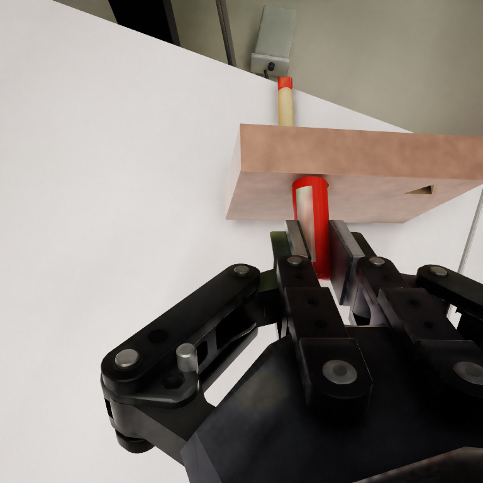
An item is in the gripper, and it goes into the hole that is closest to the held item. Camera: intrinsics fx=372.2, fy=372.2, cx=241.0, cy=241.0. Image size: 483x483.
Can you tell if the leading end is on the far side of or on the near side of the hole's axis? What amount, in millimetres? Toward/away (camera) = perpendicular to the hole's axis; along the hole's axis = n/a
near side, 9 mm

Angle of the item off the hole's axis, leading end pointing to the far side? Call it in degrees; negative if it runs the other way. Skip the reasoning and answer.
4

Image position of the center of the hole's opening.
x=310, y=186

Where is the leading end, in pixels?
x=309, y=183

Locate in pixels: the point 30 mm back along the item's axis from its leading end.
x=312, y=244

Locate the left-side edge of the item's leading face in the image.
x=292, y=185

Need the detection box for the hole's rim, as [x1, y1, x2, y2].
[292, 179, 328, 193]

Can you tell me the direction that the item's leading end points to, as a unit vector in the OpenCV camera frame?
[0.01, -0.96, 0.29]

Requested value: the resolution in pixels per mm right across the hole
2.1

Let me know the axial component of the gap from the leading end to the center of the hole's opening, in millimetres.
2 mm

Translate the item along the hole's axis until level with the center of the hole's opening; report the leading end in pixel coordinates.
x=309, y=180

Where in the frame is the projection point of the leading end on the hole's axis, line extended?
x=310, y=190
